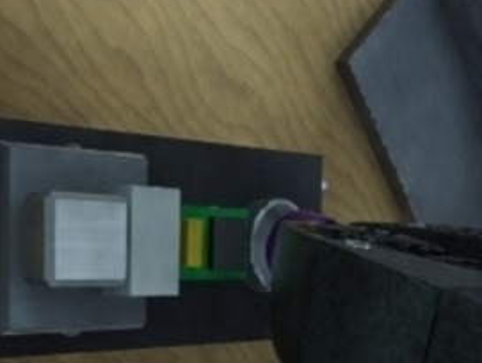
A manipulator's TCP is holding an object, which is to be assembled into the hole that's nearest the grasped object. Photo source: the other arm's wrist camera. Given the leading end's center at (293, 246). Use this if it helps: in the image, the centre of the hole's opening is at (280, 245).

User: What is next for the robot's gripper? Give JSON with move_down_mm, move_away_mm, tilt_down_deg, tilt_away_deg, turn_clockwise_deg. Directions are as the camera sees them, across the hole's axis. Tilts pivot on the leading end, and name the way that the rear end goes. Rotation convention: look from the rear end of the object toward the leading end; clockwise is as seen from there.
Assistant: {"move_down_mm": -0.1, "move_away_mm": -0.3, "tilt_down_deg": -12, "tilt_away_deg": 15, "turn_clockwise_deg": 0}
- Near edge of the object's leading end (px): (264, 243)
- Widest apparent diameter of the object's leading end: 75 px
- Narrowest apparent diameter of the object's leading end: 57 px
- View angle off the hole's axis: 51°
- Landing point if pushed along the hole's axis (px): (281, 245)
